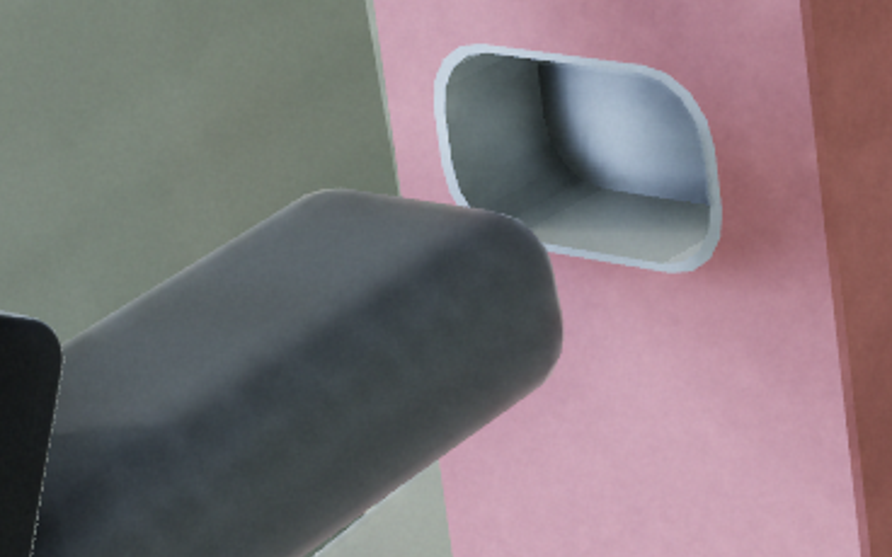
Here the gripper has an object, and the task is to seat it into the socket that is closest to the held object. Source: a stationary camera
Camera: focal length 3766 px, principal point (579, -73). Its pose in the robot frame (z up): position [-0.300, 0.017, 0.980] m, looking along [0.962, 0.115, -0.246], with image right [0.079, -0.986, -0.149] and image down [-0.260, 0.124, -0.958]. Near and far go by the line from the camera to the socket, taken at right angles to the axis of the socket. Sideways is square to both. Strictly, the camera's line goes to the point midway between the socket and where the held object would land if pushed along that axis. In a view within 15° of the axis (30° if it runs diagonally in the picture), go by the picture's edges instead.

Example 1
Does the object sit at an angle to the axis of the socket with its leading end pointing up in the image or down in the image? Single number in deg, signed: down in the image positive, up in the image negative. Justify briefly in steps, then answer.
Leading end at (458, 265)
30 mm back along its center line: (171, 454)
If it were straight, that would be at (165, 423)
The difference has a component of 30.0 px down in the image
At about 15.13 px/mm, that's 30.0 / 15.13 = 2.0 mm
Its tail end leans asin(2.0 / 30) = 4° that way, so its leading end points up in the image
So: -4

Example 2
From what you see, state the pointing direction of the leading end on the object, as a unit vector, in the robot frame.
[0.82, -0.56, 0.07]

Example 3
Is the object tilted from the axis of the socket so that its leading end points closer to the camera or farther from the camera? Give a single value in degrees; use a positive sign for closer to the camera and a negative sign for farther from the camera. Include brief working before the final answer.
If it were straight, the object would be seen about 47° from end-on
It's seen about 49° from end-on
Its tail end leans 49 - 47 = 2° farther from the camera, so its leading end points closer to the camera
So: 2

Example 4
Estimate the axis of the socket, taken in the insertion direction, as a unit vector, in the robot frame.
[0.83, -0.56, 0.00]

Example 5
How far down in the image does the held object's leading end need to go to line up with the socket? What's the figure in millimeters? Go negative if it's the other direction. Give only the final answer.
-3.0

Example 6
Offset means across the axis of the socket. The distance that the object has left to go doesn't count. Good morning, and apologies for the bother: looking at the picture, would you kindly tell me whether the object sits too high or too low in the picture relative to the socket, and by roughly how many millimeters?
Too low, by 3.0 mm
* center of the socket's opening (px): (573, 157)
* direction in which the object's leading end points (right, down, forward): [0.61, -0.36, 0.71]
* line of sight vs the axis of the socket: 45°
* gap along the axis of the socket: 14.7 mm
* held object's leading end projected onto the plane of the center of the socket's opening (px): (584, 196)
